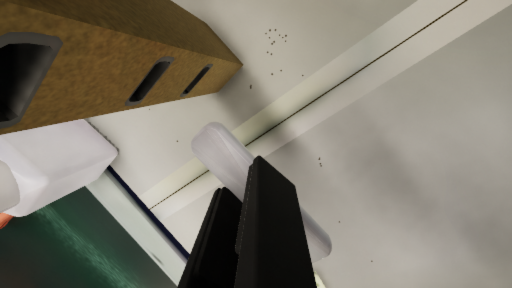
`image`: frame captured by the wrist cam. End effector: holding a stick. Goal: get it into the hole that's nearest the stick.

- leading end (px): (199,130)
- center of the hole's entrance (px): (148,82)
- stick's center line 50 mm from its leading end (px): (272,205)
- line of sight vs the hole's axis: 67 degrees
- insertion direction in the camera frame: [-0.68, -0.72, -0.11]
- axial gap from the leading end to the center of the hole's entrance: 25.5 mm
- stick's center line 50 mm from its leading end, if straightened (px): (272,205)
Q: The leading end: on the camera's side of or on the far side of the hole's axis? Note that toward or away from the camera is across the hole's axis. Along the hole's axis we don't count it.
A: far side
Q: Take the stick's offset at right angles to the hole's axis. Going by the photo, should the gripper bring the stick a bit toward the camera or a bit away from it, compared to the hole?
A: A bit toward the camera, 11.8 mm.
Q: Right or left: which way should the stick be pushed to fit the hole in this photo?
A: It should be pushed to the left.
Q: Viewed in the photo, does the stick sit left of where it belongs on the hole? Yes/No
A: No
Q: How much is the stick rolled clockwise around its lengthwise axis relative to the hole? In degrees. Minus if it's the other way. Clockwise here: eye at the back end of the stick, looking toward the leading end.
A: -5
